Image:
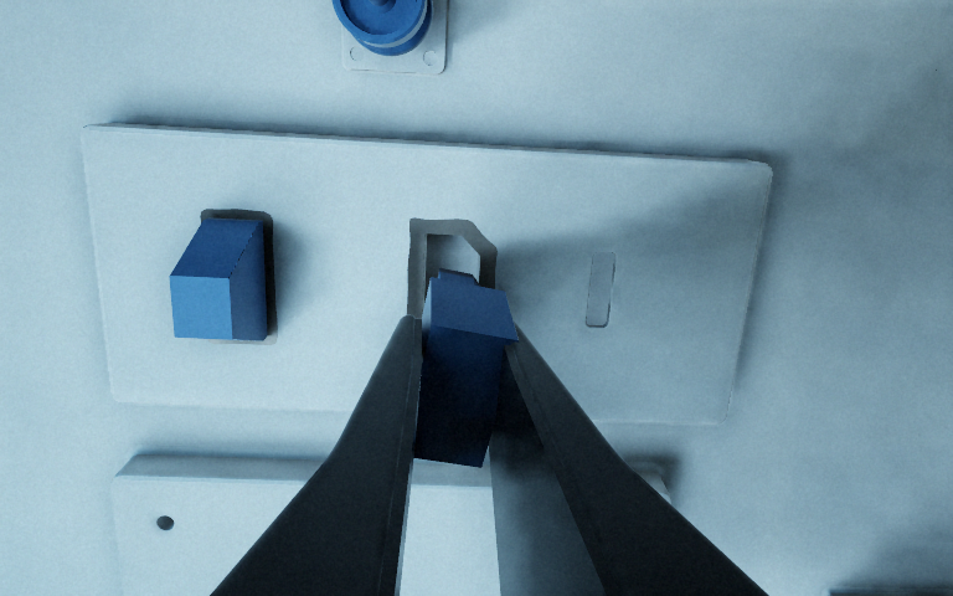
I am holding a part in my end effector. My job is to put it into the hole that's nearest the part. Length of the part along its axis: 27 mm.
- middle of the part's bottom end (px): (451, 315)
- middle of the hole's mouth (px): (450, 286)
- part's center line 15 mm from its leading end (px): (454, 357)
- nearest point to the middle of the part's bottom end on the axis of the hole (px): (450, 292)
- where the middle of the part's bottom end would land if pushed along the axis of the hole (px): (451, 308)
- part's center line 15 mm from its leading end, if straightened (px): (450, 346)
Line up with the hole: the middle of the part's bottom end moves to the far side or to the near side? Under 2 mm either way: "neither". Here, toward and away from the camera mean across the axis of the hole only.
near side
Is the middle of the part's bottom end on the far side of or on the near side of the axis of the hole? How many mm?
4 mm to the far side
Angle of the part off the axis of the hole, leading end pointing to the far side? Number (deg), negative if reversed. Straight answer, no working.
-7
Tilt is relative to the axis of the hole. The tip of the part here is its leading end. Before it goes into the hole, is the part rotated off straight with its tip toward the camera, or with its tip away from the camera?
It's rotated with its tip toward the camera.
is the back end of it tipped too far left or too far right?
right
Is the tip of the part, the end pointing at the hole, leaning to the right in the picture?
No
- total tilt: 8 degrees
